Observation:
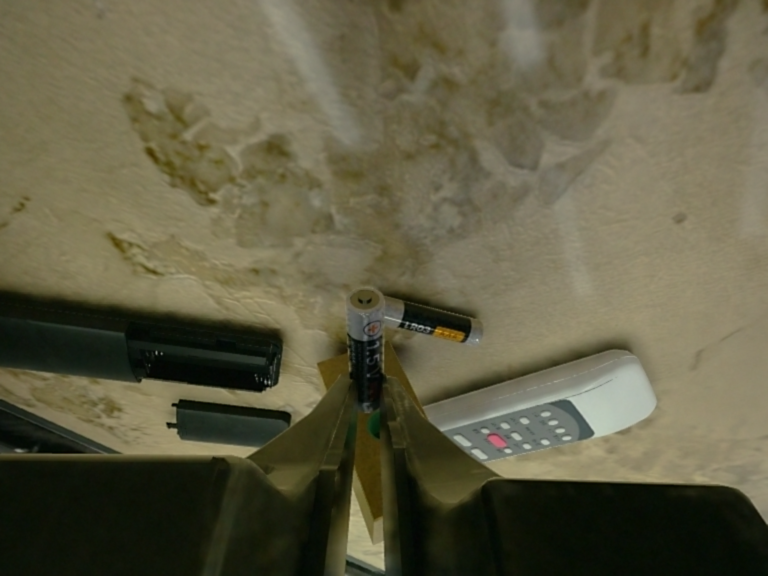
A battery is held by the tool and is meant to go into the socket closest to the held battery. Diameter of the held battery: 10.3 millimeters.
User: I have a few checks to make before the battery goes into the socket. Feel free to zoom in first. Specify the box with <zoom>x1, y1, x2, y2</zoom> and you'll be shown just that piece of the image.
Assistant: <zoom>270, 320, 460, 510</zoom>
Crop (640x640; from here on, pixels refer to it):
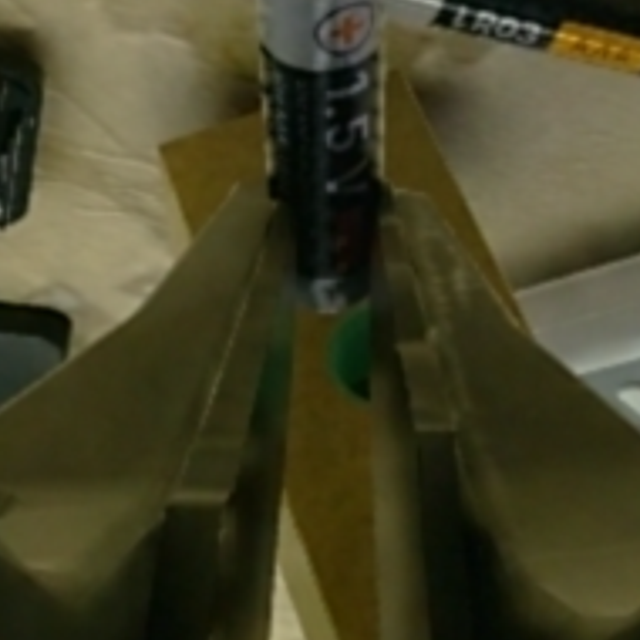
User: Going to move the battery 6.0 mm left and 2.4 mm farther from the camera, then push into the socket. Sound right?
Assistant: Not yet. That move goes the wrong way. Tilt the battery's back end 8° closer to the camera, pivoting on its leading end. Shift the battery 6.0 mm right and 2.4 mm farther from the camera. Then push it straight in.
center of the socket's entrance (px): (384, 354)
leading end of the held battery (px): (327, 268)
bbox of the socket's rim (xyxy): [333, 307, 435, 403]
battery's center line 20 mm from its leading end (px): (324, 128)
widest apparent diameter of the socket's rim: 102 px
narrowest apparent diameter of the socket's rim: 96 px
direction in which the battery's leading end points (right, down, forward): [-0.01, 0.76, 0.65]
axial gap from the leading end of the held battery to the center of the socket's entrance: 23.0 mm
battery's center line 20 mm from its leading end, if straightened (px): (327, 153)
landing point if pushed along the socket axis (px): (327, 374)
